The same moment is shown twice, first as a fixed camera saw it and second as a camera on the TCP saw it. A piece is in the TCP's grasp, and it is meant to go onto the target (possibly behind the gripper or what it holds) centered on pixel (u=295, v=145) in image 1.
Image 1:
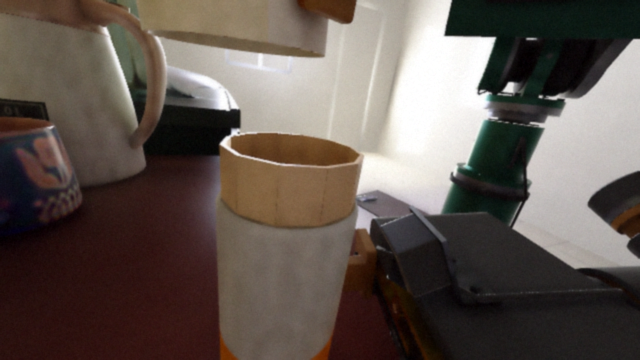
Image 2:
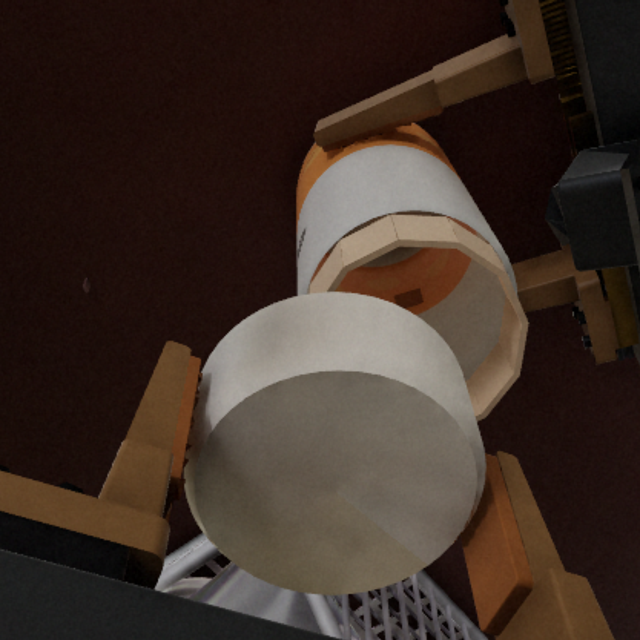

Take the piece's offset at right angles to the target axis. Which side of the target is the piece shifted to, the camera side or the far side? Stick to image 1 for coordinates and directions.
The far side, 7.5 mm.

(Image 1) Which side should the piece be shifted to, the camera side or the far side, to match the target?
The camera side, 7.5 mm.

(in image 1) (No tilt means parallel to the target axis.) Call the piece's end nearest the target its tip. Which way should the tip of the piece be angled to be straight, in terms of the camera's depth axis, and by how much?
Toward the camera, 4°

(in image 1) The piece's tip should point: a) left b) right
a

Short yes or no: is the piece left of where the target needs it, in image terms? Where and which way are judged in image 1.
Yes
